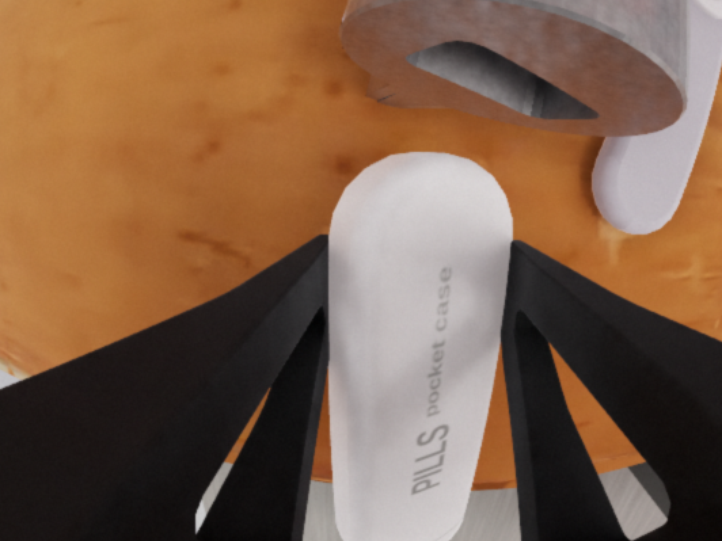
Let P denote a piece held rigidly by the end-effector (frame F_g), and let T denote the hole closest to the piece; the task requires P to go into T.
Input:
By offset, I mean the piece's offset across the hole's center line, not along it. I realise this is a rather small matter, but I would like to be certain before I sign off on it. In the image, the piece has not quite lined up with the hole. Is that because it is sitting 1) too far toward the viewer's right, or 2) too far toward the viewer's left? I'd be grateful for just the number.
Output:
2
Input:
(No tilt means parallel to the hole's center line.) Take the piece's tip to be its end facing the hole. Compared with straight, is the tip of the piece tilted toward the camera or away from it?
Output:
The tip is tilted 5° toward the camera.
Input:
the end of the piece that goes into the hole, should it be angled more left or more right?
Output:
right
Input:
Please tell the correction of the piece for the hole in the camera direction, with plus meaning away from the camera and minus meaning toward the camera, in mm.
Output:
-2.1 mm
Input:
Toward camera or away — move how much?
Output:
2.1 mm toward the camera.
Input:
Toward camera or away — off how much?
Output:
2.1 mm away from the camera.
